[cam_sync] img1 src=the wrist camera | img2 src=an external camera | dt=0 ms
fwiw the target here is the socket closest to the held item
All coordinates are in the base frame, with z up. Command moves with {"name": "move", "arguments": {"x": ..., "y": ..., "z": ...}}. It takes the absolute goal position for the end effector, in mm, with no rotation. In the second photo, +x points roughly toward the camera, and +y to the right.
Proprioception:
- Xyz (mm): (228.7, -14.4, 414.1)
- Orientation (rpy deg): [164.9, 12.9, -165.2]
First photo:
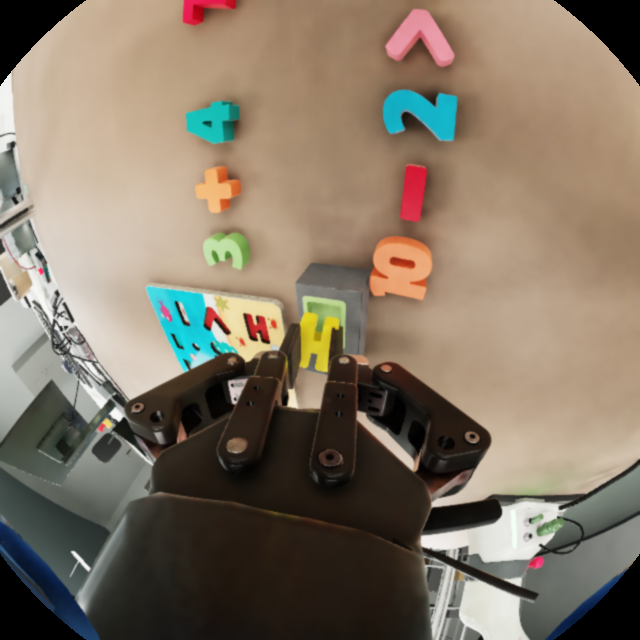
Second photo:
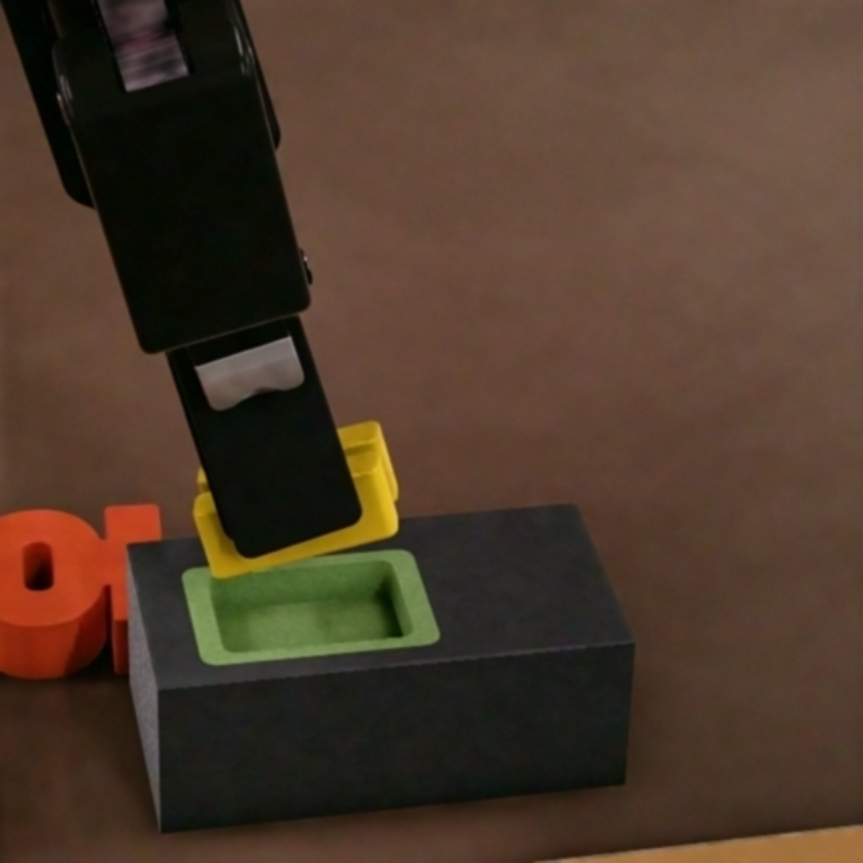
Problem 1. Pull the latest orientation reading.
[164.9, 12.9, -165.2]
